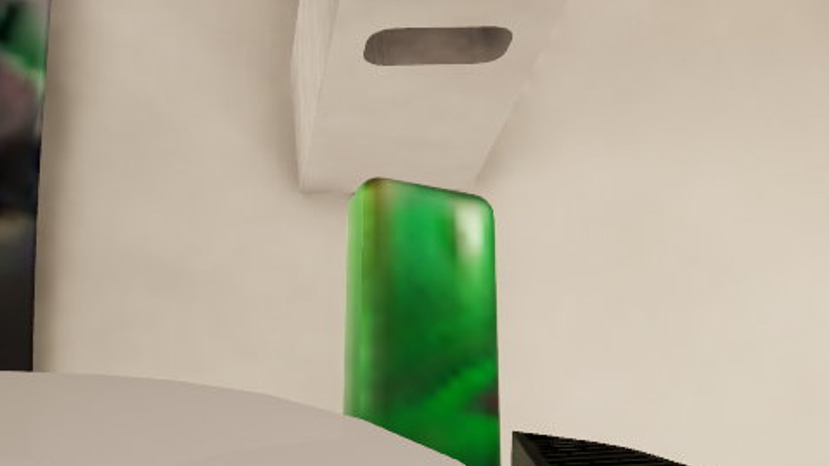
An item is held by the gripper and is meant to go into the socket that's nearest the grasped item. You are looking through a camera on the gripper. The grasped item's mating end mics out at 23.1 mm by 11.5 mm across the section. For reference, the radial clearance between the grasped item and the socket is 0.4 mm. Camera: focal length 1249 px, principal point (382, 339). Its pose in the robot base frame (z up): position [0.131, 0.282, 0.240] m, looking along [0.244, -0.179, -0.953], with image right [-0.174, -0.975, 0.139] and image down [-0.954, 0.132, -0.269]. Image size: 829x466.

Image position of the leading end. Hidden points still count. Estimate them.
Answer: (421, 193)
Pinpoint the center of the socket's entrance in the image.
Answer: (437, 46)
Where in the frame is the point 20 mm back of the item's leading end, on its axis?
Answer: (419, 308)
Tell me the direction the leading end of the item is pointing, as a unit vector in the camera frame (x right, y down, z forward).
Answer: [0.03, -0.92, 0.38]
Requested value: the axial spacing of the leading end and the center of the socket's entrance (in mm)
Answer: 24
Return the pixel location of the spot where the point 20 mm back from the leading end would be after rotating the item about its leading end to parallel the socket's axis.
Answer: (434, 314)
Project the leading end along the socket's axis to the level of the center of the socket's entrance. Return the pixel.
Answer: (406, 59)
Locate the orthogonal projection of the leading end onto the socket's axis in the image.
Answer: (453, 182)
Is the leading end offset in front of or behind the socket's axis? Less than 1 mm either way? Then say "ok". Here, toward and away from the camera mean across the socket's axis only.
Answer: Behind
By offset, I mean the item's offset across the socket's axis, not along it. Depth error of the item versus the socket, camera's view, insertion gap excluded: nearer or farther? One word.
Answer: farther
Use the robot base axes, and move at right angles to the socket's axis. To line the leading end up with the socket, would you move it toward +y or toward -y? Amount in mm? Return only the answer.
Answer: 4 mm -y
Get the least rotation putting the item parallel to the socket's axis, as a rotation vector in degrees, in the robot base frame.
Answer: [-1, -7, 8]
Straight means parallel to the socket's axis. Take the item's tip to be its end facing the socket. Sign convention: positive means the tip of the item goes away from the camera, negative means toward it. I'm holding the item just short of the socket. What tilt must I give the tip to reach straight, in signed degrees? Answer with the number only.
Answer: -8
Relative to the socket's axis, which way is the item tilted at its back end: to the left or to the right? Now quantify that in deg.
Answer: 6° left
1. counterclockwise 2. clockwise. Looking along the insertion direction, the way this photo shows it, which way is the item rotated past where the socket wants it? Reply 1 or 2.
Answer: 2
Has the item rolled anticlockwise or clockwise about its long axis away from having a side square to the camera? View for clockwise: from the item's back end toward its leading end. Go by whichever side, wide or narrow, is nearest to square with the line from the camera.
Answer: Clockwise
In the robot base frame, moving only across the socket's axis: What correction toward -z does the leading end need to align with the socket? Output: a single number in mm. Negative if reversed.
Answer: -4
